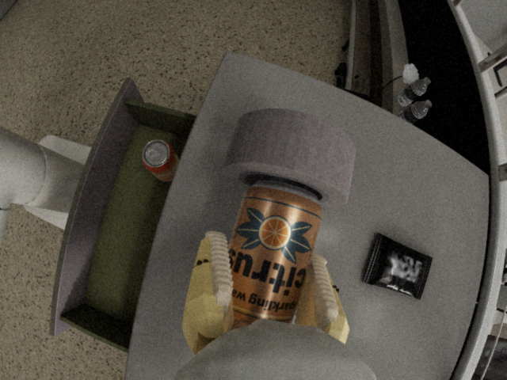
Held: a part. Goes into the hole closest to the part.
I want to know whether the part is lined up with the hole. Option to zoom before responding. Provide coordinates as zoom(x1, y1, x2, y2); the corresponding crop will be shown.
zoom(170, 80, 430, 340)
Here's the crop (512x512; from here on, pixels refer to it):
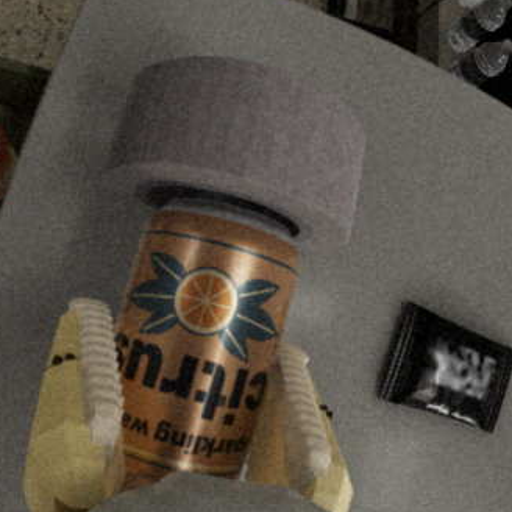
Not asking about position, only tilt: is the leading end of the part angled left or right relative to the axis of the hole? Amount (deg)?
0°
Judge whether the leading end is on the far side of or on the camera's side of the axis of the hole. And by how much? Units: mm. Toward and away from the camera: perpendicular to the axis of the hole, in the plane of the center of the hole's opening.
Unclear from this view: probably between 12.0 mm to the camera's side and 0.0 mm. I'd look again from closer, or from another side.
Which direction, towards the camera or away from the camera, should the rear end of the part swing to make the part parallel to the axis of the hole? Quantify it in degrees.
0°
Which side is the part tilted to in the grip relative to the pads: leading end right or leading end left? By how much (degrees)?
3° right
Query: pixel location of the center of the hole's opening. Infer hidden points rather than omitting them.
[222, 215]
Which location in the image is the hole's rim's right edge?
[298, 234]
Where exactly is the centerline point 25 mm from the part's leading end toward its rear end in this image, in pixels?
[213, 278]
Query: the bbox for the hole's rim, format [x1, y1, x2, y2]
[147, 186, 299, 239]
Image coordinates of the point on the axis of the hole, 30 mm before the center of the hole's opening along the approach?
[204, 284]
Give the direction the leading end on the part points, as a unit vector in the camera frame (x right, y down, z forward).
[0.27, -0.94, 0.19]
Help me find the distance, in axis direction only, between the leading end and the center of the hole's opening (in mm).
2.1
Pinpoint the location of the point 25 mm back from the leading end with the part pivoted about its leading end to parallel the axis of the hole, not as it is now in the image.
[214, 278]
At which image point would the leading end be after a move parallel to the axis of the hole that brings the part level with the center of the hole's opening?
[230, 215]
